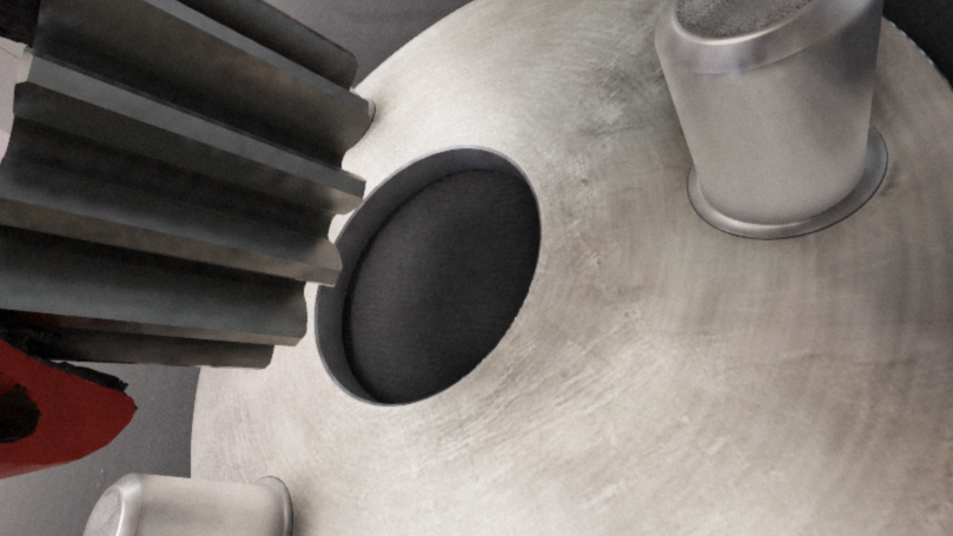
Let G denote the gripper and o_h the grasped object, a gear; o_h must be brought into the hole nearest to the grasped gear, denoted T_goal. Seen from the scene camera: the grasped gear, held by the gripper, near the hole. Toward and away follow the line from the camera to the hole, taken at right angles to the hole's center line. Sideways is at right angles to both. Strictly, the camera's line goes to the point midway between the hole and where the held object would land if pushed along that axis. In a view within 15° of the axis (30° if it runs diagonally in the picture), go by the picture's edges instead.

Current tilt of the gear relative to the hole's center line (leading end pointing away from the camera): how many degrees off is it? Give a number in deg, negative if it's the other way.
-2

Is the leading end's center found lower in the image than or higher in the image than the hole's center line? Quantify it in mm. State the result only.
3.5 mm lower

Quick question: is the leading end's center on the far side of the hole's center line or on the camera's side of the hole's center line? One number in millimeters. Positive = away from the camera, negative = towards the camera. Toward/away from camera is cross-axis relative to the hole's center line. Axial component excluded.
-4.8

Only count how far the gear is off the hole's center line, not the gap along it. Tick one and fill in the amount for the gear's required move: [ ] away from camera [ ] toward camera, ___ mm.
Away from camera, 4.8 mm

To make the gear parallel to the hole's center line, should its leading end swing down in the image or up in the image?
down
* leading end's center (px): x=276, y=205
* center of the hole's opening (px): x=409, y=263
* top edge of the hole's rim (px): x=484, y=147
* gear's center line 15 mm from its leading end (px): x=148, y=167
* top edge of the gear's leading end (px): x=330, y=43
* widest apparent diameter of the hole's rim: 281 px
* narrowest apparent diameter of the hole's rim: 191 px
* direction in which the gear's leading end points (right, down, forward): [0.74, 0.18, 0.64]
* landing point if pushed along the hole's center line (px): x=414, y=289
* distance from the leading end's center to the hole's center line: 5.9 mm
